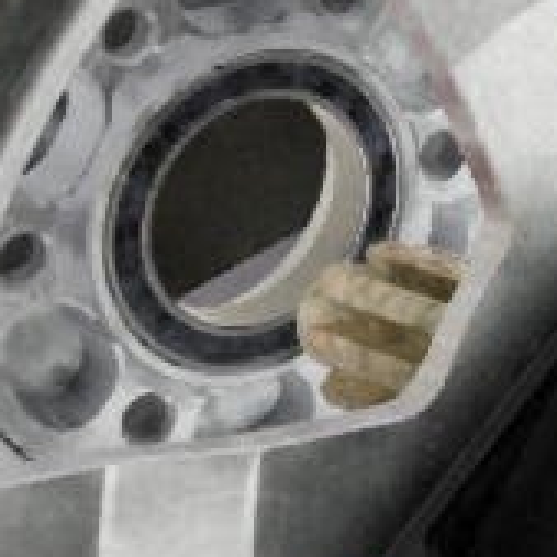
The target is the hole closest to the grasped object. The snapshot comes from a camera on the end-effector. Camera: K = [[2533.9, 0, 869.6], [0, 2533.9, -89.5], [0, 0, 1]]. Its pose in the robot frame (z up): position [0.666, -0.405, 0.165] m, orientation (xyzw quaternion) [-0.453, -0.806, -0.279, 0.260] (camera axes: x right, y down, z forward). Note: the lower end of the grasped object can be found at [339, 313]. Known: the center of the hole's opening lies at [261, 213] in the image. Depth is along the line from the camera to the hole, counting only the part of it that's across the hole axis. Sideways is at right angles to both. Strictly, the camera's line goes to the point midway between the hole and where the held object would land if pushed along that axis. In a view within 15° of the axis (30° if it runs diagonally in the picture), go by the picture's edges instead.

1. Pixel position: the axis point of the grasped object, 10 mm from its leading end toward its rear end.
[445, 351]
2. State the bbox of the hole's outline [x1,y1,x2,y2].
[151, 98, 365, 327]
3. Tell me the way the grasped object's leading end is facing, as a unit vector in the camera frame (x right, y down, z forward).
[-0.73, -0.10, 0.67]
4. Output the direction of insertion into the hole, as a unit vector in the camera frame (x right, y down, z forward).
[-0.67, -0.21, 0.71]
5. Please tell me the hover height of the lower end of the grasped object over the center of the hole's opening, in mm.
14.1
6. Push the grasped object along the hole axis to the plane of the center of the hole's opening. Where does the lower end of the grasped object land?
[221, 240]
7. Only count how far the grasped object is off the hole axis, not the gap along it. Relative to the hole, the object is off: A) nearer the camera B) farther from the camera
A
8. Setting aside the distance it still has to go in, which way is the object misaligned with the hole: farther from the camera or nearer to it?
Nearer
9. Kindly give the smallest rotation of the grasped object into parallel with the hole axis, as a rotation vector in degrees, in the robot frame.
[1, 7, 0]
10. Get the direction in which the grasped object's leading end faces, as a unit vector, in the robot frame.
[0.13, -0.01, -0.99]
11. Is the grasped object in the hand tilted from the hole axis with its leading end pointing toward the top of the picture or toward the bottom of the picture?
down
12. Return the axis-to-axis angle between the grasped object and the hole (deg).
8
